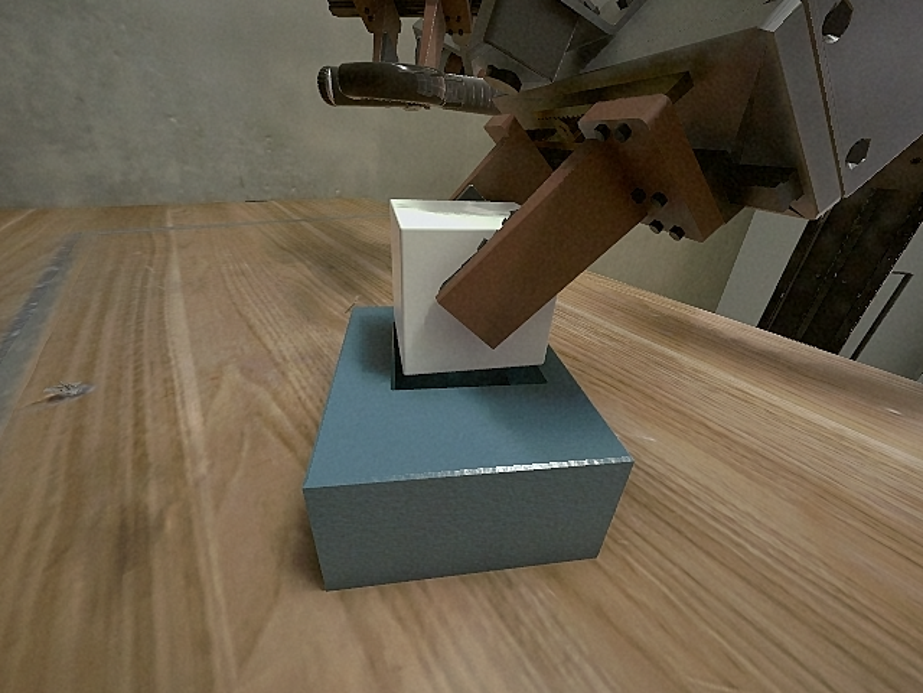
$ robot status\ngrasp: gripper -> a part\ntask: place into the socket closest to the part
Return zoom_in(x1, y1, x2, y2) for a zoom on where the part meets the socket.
zoom_in(380, 170, 680, 470)
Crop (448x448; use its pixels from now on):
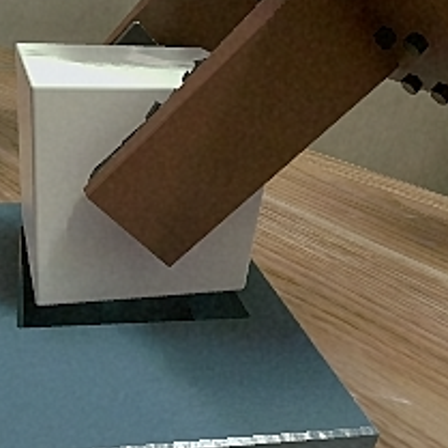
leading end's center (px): (122, 249)
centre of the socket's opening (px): (121, 266)
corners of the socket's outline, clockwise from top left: (20, 225), (193, 223), (251, 318), (16, 328)
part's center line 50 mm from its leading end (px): (133, 67)
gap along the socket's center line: 3.3 mm
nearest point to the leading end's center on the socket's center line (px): (121, 256)
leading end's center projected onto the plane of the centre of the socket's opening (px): (121, 258)
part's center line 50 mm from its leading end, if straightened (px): (132, 67)

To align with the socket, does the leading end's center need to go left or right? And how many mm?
0.0 mm

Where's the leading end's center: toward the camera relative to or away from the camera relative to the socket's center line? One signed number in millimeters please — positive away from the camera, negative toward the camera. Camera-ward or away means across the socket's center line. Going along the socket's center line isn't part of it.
4.3

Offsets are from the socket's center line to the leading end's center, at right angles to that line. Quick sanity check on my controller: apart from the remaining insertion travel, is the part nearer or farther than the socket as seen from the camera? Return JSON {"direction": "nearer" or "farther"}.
{"direction": "farther"}

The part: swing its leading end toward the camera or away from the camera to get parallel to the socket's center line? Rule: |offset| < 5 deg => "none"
none

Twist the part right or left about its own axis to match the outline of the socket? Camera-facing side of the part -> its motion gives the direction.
left

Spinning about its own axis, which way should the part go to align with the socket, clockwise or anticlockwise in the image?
It should go clockwise.
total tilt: 0.7 deg
